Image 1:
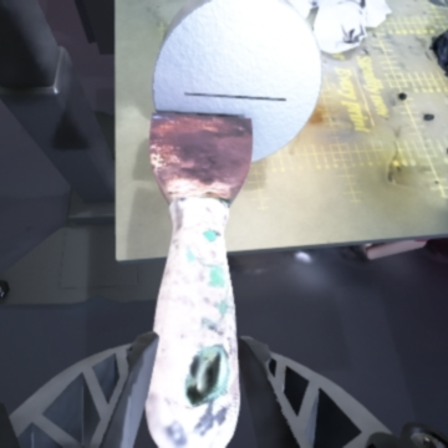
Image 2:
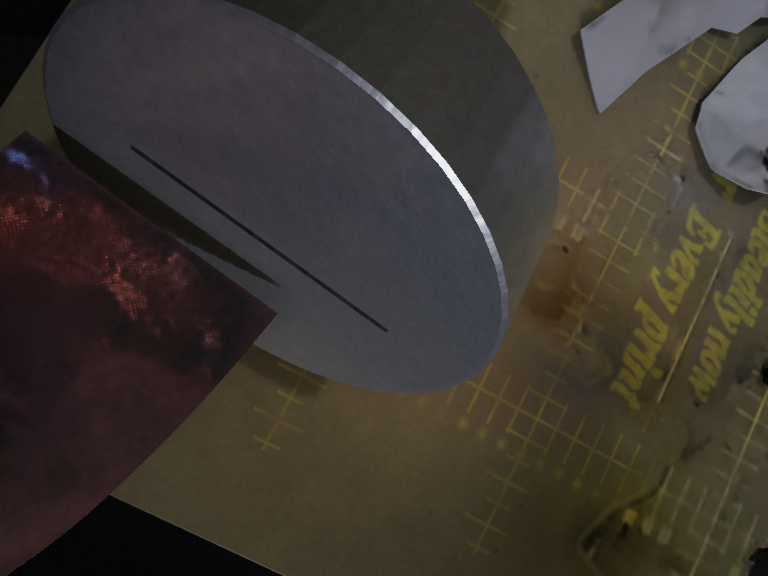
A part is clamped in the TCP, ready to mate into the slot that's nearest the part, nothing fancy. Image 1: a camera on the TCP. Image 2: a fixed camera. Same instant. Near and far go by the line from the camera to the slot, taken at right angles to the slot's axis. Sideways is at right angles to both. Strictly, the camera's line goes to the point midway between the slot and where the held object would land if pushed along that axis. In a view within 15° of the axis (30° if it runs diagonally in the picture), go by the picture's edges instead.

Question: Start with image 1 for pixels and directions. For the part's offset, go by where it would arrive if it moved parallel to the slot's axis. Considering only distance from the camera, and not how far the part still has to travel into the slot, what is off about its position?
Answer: It is too far from the camera

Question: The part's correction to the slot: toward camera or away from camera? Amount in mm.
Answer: Toward camera, 8.5 mm.

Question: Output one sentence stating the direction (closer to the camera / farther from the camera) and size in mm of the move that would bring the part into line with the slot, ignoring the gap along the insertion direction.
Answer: Move it 8.5 mm closer to the camera.

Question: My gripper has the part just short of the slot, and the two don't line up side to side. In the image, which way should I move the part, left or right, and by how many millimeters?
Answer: Right, 27.9 mm
